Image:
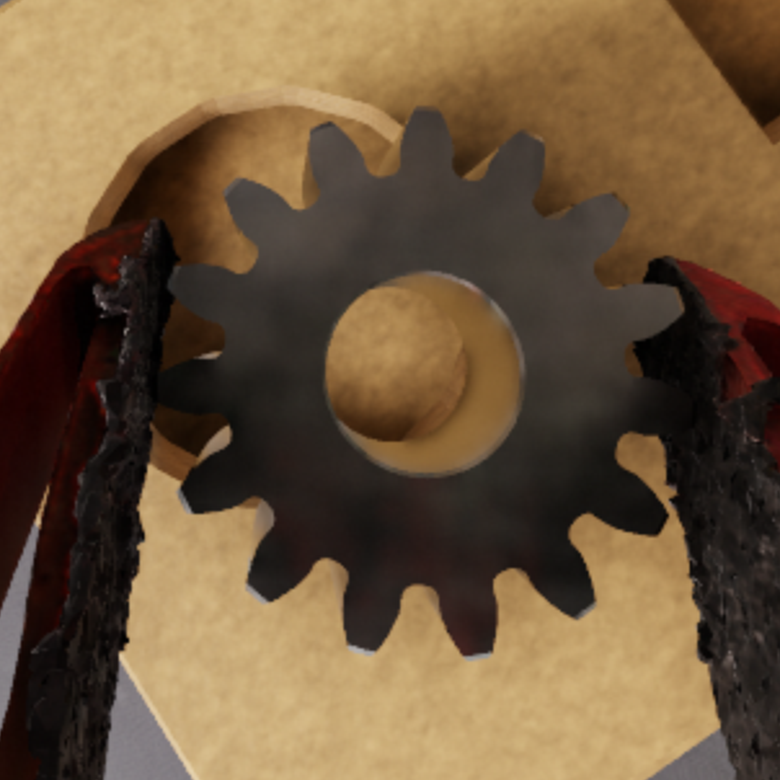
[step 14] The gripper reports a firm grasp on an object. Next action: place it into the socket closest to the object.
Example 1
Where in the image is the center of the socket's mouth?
[282, 294]

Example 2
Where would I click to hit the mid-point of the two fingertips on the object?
[403, 301]

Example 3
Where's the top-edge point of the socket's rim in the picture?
[282, 85]

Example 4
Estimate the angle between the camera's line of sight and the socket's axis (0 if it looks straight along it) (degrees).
2

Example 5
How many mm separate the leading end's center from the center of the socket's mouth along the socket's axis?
Can't tell exactly when looking along the axis: roughly 1 to 14 mm. A look from the side would settle it.

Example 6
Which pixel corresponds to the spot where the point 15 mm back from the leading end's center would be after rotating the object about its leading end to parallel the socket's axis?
[406, 381]

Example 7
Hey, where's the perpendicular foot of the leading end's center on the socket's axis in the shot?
[282, 296]

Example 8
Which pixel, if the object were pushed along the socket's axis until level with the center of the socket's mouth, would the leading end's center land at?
[385, 358]

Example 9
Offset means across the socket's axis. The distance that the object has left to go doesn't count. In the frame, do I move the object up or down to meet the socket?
up

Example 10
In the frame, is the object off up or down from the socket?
down

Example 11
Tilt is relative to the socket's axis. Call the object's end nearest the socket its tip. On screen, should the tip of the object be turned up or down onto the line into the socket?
up

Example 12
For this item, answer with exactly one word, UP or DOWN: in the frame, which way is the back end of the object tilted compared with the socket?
UP

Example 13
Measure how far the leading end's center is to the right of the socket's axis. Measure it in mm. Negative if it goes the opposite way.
10.8

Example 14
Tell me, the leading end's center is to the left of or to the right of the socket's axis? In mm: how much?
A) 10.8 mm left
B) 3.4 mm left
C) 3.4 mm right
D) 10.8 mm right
D
